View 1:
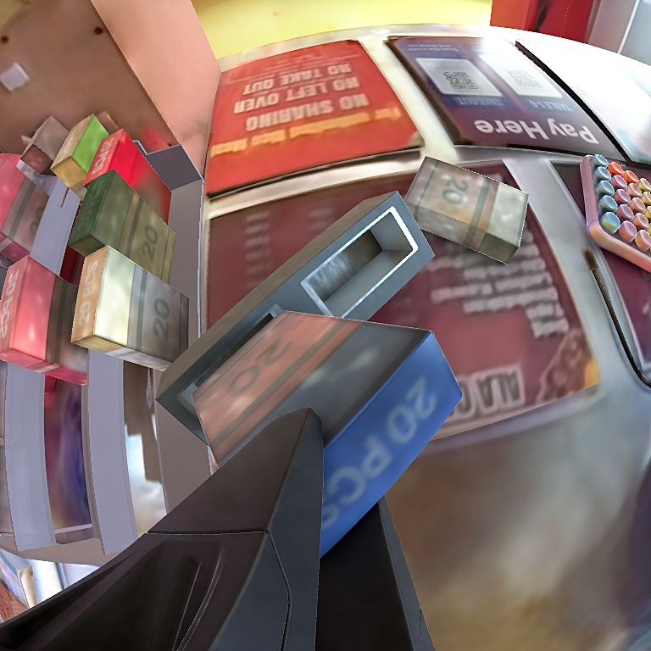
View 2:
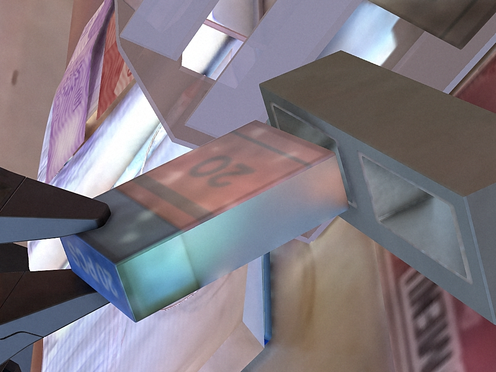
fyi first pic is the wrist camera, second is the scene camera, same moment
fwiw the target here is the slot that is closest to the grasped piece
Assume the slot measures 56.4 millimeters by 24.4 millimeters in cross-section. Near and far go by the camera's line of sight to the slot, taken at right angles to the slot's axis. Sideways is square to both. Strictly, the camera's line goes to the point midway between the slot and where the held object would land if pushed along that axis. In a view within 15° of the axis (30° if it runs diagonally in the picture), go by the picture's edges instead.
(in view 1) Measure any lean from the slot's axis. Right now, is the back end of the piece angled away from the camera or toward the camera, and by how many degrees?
Toward the camera, 2.4 degrees
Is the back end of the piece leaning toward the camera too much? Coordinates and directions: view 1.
Yes
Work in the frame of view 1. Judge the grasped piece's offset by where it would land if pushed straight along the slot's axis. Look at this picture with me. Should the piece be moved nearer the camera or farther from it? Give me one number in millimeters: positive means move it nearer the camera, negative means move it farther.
-1 mm
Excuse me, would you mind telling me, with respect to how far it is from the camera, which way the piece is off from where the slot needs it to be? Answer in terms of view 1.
Too near the camera
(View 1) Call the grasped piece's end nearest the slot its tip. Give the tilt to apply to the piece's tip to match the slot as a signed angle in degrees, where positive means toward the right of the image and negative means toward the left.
+7.9°
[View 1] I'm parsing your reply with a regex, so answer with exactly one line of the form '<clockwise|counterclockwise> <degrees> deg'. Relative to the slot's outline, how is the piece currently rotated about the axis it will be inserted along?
clockwise 2.2 deg
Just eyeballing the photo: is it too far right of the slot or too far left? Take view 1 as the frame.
It's too far right.
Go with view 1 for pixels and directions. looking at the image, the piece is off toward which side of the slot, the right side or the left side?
the right side
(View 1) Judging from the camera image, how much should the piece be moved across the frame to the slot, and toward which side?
4 mm toward the left
